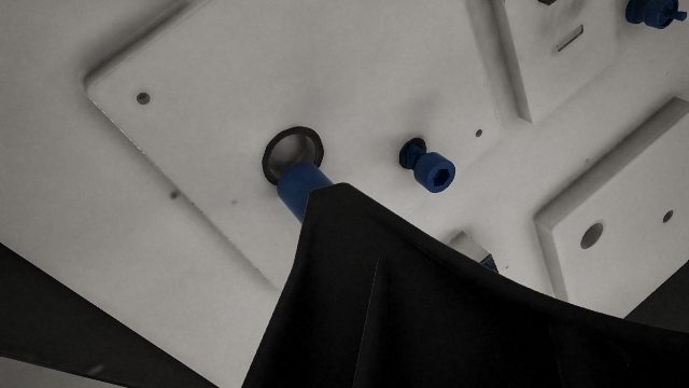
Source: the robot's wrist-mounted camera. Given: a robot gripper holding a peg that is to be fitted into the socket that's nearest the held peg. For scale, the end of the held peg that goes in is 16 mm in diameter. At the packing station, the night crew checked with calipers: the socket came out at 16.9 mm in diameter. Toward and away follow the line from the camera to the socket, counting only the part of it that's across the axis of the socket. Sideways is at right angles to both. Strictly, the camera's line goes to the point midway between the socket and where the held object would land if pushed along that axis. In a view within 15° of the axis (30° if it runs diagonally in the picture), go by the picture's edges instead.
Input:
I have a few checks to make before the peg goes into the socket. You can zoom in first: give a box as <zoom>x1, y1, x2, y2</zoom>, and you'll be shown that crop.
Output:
<zoom>210, 100, 370, 260</zoom>
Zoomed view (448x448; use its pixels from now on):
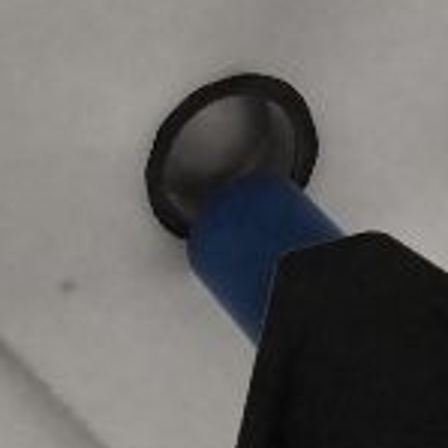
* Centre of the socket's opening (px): (233, 163)
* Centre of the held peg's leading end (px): (247, 231)
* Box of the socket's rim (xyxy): [165, 95, 298, 228]
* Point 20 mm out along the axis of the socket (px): (308, 242)
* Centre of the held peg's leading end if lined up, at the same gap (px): (247, 178)
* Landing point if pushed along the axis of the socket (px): (233, 215)
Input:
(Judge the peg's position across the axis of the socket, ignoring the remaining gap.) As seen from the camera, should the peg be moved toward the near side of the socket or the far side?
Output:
near
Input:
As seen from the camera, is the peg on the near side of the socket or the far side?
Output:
far
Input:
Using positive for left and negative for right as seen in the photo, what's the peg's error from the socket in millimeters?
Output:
+4.2 mm
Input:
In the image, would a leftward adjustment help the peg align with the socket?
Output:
No
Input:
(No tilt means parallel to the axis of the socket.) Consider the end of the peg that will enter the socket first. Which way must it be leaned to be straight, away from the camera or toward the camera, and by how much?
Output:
Away from the camera, 4°
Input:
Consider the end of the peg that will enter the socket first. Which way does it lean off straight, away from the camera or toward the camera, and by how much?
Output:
Toward the camera, 4°
